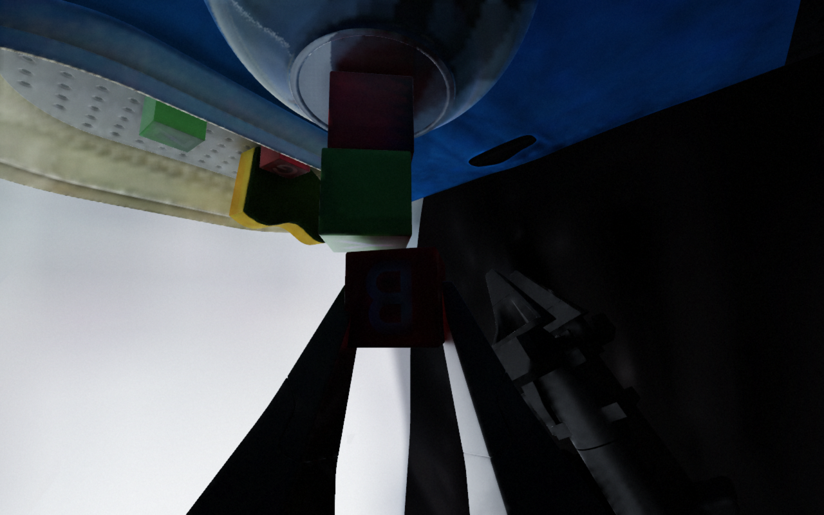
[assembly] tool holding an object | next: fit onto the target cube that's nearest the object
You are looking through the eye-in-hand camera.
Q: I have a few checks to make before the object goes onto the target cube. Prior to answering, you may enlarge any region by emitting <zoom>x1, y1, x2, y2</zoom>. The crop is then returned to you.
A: <zoom>180, 110, 500, 430</zoom>
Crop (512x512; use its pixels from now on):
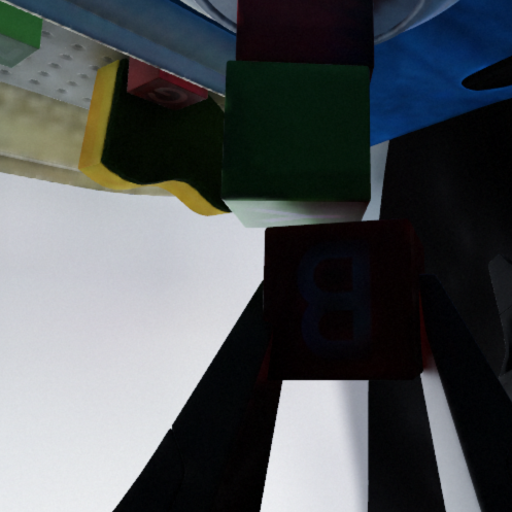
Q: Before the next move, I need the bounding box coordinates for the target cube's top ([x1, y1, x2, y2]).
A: [218, 199, 371, 229]
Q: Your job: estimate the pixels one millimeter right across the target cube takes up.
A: 4.5
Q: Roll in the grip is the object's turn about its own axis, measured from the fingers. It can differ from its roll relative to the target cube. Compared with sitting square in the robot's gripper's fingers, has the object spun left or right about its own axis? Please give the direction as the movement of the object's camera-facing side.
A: Left
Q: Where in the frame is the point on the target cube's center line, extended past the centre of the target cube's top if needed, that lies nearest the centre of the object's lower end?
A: [299, 237]
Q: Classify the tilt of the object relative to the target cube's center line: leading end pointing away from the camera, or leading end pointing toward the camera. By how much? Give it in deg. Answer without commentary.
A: Away, 2°
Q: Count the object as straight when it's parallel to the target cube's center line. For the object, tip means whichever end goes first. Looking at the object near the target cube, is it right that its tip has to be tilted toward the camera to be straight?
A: Yes
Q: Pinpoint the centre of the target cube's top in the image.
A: [299, 216]
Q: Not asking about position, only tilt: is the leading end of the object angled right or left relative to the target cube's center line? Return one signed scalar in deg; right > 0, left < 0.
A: 0
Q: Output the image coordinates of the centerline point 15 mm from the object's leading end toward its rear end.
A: [352, 304]
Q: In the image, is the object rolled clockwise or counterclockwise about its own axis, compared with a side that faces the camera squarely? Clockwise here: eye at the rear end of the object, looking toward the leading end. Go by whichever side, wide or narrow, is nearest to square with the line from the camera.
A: Counterclockwise
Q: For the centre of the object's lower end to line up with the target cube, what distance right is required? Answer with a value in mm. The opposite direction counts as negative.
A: -12
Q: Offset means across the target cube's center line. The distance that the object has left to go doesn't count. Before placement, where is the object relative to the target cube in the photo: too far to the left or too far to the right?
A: It's too far to the right.
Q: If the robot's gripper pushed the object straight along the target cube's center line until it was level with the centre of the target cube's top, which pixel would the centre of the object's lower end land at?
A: [352, 216]
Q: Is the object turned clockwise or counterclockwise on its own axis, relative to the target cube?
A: Counterclockwise
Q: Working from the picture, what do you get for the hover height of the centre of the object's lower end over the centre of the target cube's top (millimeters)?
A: 5 mm
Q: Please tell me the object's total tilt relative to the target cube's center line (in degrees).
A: 2°
